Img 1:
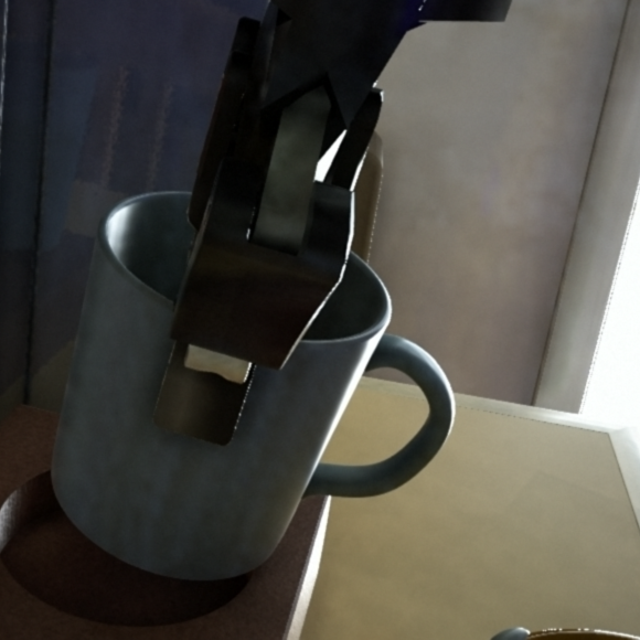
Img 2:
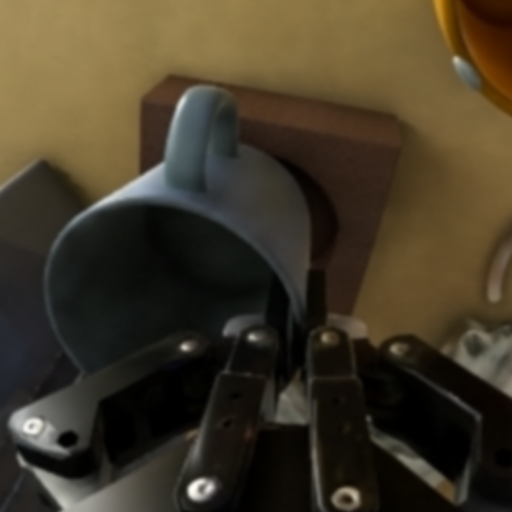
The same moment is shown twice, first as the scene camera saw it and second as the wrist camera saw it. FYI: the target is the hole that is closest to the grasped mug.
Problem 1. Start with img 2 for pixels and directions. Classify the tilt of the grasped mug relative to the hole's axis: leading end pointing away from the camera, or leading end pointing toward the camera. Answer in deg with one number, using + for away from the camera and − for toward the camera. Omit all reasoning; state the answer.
10

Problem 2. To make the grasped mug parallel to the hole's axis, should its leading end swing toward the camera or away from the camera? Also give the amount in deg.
toward, 10°

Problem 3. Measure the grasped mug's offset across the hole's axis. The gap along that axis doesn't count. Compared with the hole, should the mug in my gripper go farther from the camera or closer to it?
It should go farther from the camera.

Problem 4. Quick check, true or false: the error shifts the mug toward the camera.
True

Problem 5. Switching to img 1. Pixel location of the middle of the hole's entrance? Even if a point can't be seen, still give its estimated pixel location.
(126, 533)

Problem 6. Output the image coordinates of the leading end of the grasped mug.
(166, 493)

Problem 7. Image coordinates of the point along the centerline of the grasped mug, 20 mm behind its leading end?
(182, 444)

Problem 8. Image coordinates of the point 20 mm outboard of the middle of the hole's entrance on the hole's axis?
(131, 481)

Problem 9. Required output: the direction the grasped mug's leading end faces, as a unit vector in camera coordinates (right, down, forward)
[-0.23, 0.88, 0.42]

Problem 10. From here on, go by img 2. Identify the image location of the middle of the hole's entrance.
(251, 228)

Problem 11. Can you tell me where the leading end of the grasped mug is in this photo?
(226, 221)

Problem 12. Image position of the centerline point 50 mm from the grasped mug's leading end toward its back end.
(197, 271)

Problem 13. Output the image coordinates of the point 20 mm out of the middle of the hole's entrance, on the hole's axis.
(242, 252)

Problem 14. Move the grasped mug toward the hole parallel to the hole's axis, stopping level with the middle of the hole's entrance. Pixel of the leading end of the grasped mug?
(232, 208)

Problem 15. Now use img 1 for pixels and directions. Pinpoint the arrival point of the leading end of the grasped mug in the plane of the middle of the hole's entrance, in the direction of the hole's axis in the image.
(163, 522)
